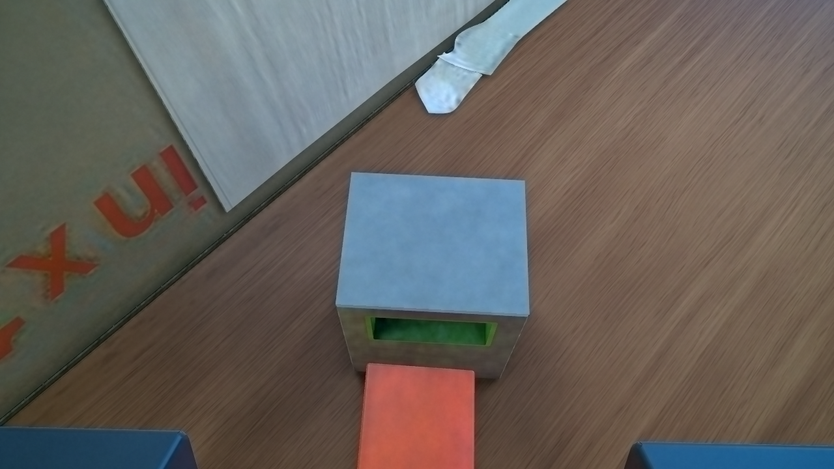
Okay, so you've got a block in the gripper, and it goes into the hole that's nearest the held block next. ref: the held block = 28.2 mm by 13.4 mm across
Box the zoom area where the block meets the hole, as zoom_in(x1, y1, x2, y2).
zoom_in(270, 199, 540, 469)
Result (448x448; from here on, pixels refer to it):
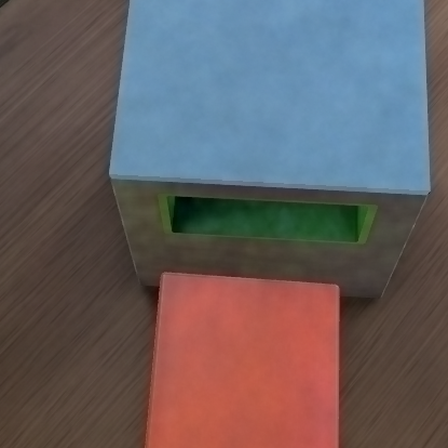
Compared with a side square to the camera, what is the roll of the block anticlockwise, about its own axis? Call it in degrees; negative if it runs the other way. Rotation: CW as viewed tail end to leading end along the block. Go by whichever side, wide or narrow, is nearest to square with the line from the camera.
-3.6
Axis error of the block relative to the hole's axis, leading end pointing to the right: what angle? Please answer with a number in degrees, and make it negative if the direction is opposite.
-0.1
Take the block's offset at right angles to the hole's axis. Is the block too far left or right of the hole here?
left
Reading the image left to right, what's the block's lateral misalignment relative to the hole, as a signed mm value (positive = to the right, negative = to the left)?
-2.5 mm
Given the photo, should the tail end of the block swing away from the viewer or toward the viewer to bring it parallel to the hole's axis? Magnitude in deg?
0.9° away
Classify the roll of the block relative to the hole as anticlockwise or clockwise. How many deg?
3.7° clockwise
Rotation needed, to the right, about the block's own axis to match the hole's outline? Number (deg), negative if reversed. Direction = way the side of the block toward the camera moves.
-3.7
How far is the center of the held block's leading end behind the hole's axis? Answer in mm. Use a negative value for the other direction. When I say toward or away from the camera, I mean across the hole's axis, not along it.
-3.0
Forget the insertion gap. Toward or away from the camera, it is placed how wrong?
Too much toward the camera
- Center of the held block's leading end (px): [247, 289]
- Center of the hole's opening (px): [266, 220]
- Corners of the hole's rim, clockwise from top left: [166, 195], [369, 206], [357, 242], [171, 232]
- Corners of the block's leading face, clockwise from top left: [161, 270], [340, 283], [327, 307], [160, 295]
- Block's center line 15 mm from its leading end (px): [242, 384]
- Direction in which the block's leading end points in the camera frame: [0.05, -0.87, 0.49]
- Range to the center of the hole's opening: 18.0 cm
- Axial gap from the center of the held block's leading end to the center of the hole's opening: 13.1 mm
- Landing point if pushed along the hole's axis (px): [251, 213]
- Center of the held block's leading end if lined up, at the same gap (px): [262, 295]
